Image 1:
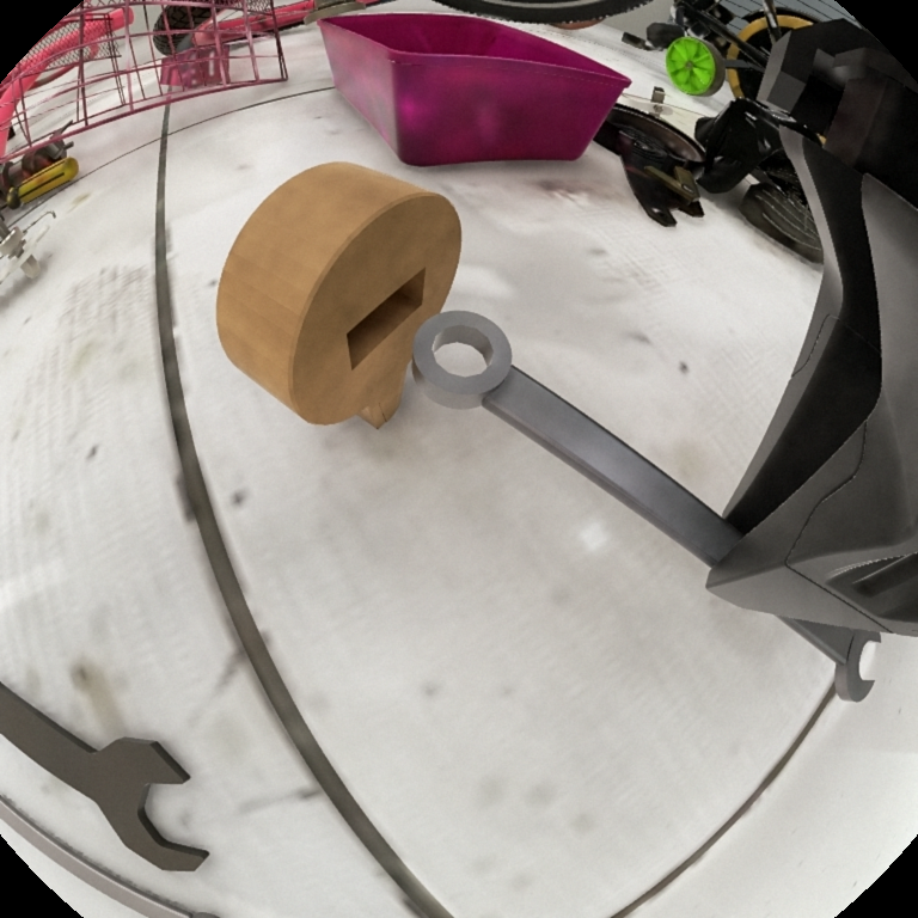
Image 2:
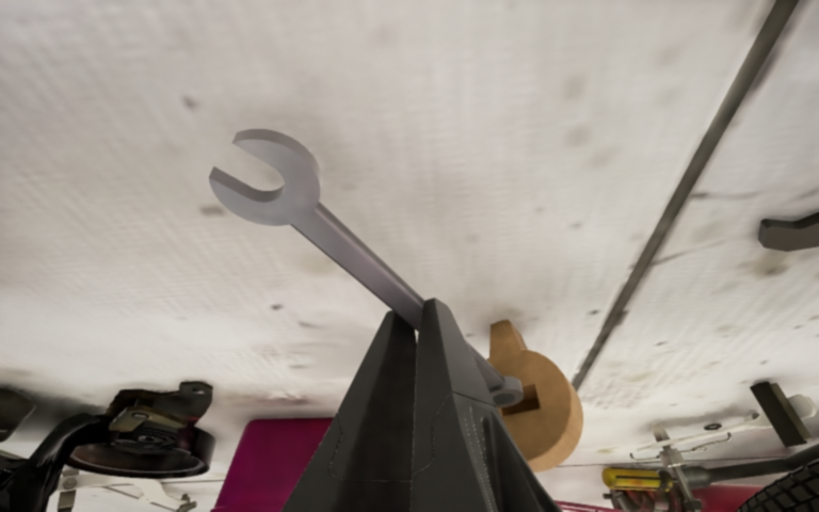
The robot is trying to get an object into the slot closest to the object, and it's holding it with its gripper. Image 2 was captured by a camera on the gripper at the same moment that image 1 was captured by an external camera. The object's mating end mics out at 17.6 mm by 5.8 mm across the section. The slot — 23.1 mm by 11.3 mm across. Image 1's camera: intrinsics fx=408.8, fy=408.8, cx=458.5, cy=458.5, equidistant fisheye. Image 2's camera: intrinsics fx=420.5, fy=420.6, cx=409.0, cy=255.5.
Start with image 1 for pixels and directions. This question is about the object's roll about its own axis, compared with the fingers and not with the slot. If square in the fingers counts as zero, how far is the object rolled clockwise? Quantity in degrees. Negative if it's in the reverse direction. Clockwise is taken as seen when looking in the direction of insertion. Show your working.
Across its leading end, its midline runs from [405, 351] to [436, 317]
Square in the fingers, that would run from [405, 349] to [435, 320]
So it's rolled about 9° counterclockwise
Answer: -9
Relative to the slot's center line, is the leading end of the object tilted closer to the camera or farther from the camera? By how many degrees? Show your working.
If it were straight, the object would be seen about 69° from end-on
It's seen about 72° from end-on
Its rear end leans 72 - 69 = 3° farther from the camera, so its leading end points closer to the camera
Answer: closer, 3 degrees
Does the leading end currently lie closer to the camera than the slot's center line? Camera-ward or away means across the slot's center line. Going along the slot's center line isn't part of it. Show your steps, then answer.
Image 1: leading end at [421, 334], slot at [388, 316]
Image 2: leading end at [509, 399], slot at [513, 401]
Let g be the gap along the axis, d the offset away from image 1's camera, and s the offset downward in image 1
s ≈ -0.3 mm
In image 1 it looks 6.8 mm out along the axis: 0.9 g + 0.43 d = 6.8
In image 2 it looks 1.5 mm out along the axis: 0.43 g + 0.9 d - 0.05 s = 1.5
Solving: g = 8.8 mm, d = -2.5 mm
Answer: yes
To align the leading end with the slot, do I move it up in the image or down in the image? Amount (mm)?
down, 0.3 mm
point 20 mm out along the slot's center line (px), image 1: [473, 367]
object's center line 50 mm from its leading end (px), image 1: [648, 483]
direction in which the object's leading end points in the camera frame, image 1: [-0.83, -0.55, 0.06]
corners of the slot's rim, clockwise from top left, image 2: [488, 394], [535, 383], [540, 408], [491, 418]
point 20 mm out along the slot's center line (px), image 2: [496, 386]
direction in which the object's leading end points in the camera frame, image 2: [0.54, 0.56, 0.62]
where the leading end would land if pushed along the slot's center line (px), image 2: [516, 405]
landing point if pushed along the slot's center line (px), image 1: [384, 312]
